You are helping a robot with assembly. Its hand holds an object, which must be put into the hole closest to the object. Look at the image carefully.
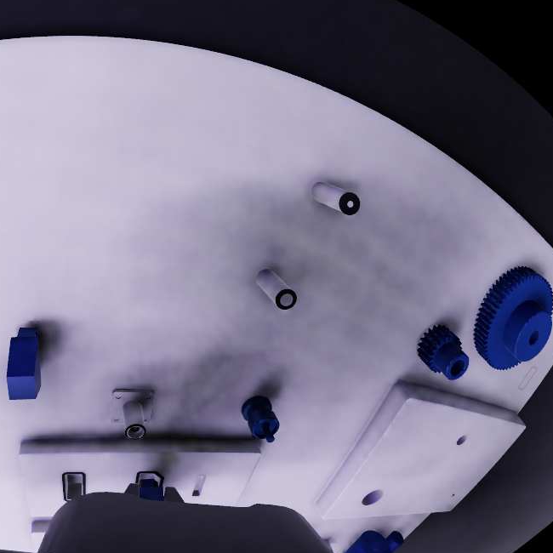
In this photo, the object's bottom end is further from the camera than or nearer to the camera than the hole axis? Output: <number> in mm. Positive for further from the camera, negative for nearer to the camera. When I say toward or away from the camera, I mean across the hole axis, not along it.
-0.3

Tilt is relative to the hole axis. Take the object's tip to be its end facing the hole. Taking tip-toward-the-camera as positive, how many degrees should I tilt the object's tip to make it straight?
18 degrees

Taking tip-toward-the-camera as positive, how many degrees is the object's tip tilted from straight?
-18 degrees

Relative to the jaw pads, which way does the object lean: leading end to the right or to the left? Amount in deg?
0°

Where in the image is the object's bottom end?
(150, 493)

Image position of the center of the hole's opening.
(148, 486)

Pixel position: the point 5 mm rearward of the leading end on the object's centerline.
(150, 498)

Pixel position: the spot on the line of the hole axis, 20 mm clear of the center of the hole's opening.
(153, 518)

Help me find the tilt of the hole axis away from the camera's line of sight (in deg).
52

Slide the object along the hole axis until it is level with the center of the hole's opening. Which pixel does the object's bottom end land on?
(148, 485)

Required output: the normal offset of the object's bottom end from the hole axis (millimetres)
0.3
